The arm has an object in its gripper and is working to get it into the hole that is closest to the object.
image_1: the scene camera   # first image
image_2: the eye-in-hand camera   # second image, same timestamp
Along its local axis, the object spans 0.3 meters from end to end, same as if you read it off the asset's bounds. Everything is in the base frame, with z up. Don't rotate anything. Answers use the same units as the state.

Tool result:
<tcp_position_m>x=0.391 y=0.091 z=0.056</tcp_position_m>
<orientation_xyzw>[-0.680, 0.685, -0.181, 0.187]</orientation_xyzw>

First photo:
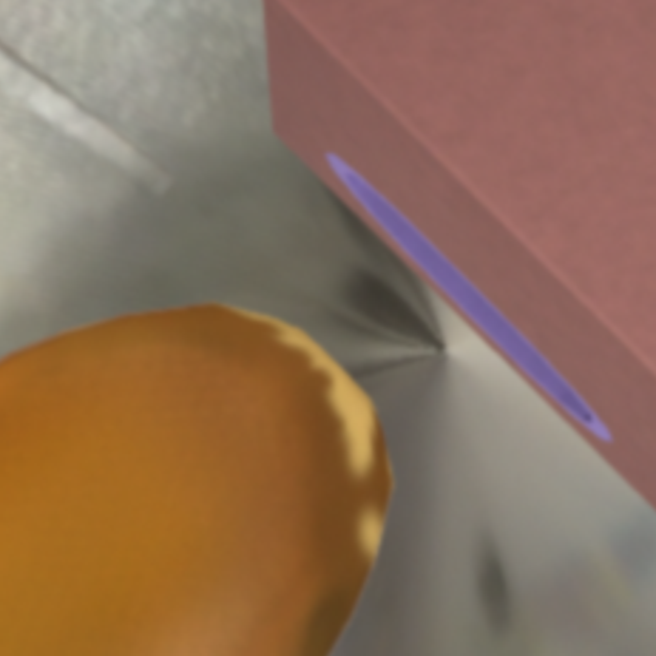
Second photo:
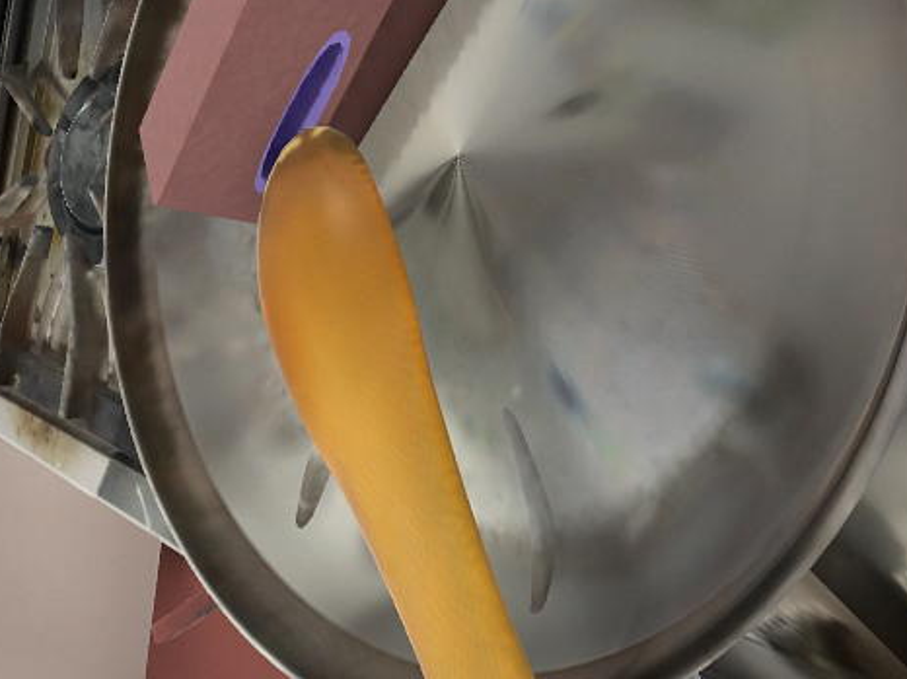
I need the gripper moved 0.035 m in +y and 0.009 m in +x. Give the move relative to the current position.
x=0.009 y=0.035 z=0.000
